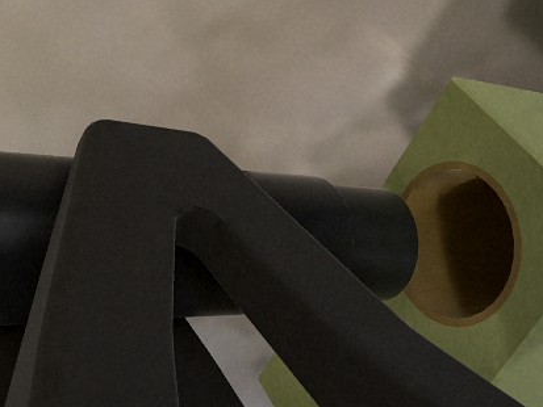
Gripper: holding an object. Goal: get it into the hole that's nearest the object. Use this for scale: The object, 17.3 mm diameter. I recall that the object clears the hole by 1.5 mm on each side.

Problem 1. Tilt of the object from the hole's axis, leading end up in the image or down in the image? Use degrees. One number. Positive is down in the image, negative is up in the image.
1

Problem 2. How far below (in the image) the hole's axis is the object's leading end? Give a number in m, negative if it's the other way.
0.0001

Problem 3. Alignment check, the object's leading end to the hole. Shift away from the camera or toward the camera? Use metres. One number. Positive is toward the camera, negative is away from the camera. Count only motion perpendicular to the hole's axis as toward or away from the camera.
0.0065

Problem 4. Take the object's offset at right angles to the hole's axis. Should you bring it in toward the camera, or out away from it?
In toward the camera

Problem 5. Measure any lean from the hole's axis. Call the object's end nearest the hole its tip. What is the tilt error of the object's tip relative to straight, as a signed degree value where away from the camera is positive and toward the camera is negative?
-4°

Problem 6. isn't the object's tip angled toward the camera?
yes
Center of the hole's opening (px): [451, 242]
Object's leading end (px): [379, 244]
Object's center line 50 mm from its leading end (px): [30, 237]
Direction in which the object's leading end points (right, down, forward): [0.77, 0.14, 0.62]
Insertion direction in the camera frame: [0.72, 0.13, 0.68]
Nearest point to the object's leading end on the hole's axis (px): [415, 243]
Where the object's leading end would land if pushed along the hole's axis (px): [415, 243]
